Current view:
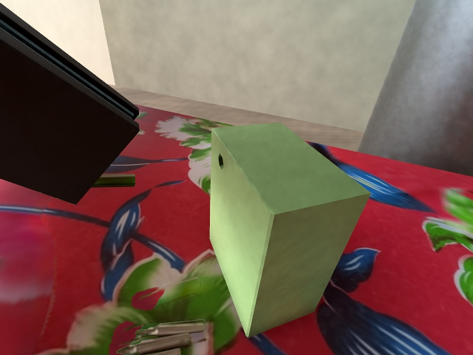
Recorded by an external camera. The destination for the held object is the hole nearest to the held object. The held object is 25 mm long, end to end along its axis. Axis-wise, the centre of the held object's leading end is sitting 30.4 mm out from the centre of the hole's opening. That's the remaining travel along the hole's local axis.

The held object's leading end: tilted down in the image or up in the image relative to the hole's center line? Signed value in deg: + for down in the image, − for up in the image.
8

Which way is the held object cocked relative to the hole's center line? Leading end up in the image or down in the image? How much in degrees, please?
down, 8 deg

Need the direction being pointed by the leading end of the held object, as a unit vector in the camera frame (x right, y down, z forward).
[0.91, -0.01, 0.41]

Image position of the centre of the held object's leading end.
[135, 180]

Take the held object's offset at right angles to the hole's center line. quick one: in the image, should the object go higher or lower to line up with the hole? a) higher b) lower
a

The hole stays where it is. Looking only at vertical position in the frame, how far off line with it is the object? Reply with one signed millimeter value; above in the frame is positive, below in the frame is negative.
-2.4 mm

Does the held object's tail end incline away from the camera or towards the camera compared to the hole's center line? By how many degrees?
towards, 5 deg

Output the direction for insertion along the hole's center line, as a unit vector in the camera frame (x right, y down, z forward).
[0.93, -0.15, 0.33]

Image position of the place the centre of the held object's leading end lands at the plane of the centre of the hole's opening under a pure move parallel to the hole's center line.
[220, 168]

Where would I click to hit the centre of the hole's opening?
[220, 161]
